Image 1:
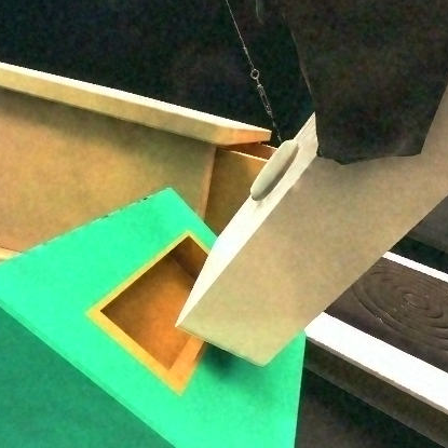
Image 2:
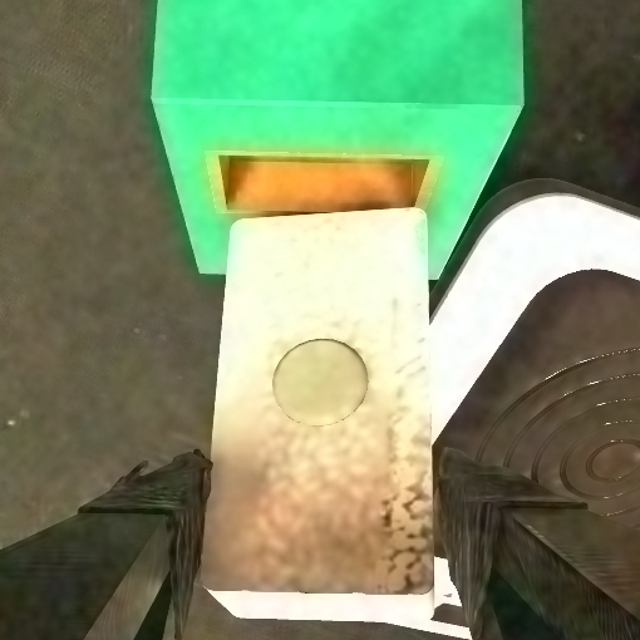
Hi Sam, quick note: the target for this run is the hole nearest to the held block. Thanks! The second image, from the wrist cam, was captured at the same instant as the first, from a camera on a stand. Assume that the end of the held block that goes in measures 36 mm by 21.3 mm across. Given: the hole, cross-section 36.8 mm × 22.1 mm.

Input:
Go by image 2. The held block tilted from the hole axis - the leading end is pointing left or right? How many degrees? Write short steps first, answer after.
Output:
Leading end at [333, 246]
50 mm back along its center line: [324, 489]
If it were straight, that would be at [327, 502]
The difference has a component of 3.4 px left
At about 5.64 px/mm, that's 3.4 / 5.64 = 0.6 mm
Its back end leans asin(0.6 / 50) = 1° that way, so its leading end points right
=> Right, 1°
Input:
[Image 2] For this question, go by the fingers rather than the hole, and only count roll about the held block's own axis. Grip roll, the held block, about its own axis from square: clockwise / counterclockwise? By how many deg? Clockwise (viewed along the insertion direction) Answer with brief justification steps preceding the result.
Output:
Across its leading end, its midline runs from [244, 250] to [425, 241]
Square in the fingers, that would run from [242, 241] to [424, 250]
So it's rolled about 10° counterclockwise
=> Counterclockwise, 10°
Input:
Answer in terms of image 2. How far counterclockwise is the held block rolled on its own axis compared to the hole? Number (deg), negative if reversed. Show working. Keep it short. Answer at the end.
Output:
Across its leading end, its midline runs from [244, 250] to [425, 241]
Matched to the hole, that would run from [242, 242] to [424, 250]
So it's rolled about 9° counterclockwise
=> 9
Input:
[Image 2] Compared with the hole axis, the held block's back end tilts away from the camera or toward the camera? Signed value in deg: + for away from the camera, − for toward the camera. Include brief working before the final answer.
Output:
If it were straight, the held block would be seen about 67° from end-on
It's seen about 55° from end-on
Its back end leans 67 - 55 = 12° toward the camera, so its leading end points away from the camera
=> -12
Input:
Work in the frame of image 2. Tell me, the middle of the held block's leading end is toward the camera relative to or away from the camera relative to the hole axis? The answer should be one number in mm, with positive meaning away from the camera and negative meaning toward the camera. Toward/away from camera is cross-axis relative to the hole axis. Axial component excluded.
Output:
8.8
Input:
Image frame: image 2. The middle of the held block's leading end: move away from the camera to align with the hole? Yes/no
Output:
No
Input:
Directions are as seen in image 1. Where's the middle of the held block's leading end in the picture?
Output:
[233, 294]
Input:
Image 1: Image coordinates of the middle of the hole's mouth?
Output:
[185, 293]
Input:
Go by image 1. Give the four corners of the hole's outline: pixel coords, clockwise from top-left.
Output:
[99, 310], [188, 235], [236, 284], [181, 382]
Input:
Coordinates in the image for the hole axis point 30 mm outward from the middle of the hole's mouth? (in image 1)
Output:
[270, 231]
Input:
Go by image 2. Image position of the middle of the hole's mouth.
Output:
[321, 186]
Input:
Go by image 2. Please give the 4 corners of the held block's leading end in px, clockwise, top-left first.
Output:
[233, 217], [425, 206], [426, 272], [254, 280]
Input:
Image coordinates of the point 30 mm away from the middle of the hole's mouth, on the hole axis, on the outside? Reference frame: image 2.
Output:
[317, 341]
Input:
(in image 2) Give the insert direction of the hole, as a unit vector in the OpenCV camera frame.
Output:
[0.04, -0.98, 0.18]
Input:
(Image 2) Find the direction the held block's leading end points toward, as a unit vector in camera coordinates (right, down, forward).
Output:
[0.06, -0.92, 0.39]
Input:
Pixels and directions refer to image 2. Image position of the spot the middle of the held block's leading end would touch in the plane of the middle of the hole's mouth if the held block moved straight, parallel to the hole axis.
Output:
[334, 207]
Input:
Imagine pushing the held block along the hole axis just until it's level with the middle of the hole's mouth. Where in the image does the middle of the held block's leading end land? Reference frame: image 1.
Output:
[212, 309]
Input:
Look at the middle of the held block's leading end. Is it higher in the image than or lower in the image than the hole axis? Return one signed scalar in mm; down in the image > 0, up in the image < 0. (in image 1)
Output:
7.6
